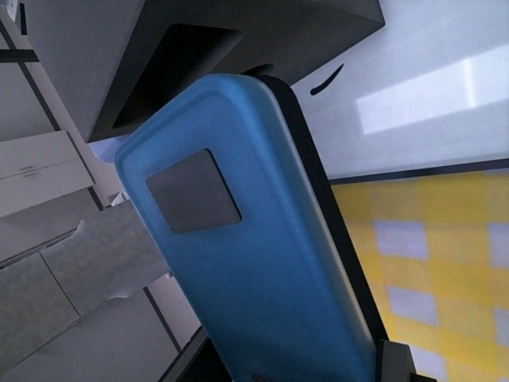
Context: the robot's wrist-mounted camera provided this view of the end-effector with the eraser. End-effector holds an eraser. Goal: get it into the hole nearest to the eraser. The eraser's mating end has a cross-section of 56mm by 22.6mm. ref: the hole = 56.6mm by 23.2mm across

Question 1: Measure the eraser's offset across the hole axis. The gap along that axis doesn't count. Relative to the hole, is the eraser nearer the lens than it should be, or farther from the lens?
Nearer

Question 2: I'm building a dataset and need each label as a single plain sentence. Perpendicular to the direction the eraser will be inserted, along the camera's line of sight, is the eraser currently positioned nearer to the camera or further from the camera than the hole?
It is positioned nearer to the camera.

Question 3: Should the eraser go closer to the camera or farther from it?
Farther
